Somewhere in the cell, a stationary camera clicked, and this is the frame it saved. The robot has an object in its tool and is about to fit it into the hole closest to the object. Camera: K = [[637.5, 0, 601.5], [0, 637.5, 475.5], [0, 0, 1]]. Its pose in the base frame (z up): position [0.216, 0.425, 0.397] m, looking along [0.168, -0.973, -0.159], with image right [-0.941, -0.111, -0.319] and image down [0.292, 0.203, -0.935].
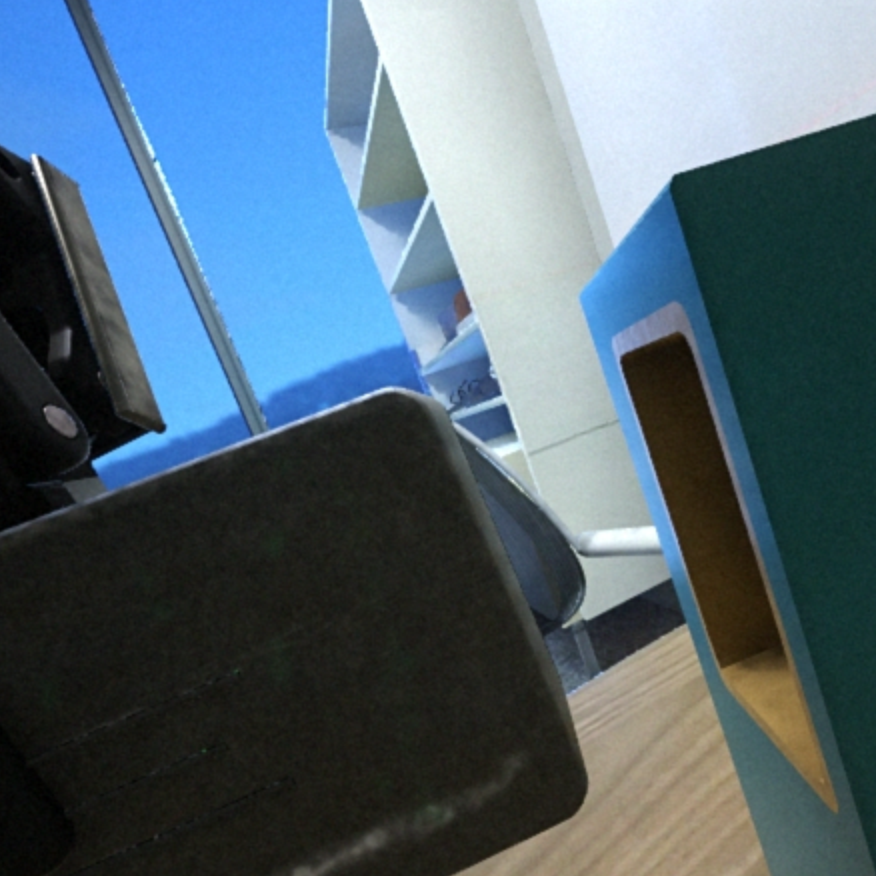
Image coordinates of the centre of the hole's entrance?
(706, 541)
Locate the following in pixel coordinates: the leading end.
(509, 571)
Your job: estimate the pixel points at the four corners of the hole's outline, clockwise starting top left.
(617, 356), (685, 328), (828, 792), (720, 670)
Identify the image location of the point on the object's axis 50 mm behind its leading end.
(108, 741)
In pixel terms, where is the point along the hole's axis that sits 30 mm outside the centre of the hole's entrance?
(496, 623)
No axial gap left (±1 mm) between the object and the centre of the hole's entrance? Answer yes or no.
No
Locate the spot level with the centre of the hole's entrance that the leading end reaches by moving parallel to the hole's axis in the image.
(696, 500)
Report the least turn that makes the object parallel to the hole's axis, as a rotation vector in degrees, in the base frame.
[1, -2, 0]
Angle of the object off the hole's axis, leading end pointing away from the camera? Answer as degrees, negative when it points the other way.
-1
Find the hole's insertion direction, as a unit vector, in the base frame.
[-0.95, -0.30, 0.00]
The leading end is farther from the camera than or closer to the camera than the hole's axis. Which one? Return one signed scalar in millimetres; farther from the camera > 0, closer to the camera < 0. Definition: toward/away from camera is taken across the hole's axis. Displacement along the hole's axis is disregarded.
-3
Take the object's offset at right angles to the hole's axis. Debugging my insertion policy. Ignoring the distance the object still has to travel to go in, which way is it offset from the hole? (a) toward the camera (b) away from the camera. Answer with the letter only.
a
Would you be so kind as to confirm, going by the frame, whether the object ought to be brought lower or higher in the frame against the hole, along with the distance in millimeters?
Lower, 6 mm
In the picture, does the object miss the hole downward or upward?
It misses upward in the picture.
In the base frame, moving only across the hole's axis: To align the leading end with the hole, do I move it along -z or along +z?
-z
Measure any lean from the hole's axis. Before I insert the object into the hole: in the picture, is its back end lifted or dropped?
Dropped
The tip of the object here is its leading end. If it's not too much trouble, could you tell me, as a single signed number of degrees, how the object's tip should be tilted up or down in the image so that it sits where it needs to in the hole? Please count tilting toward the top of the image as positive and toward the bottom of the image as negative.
-2°
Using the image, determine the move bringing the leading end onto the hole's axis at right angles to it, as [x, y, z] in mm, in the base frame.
[0.4, -1.3, -6.2]
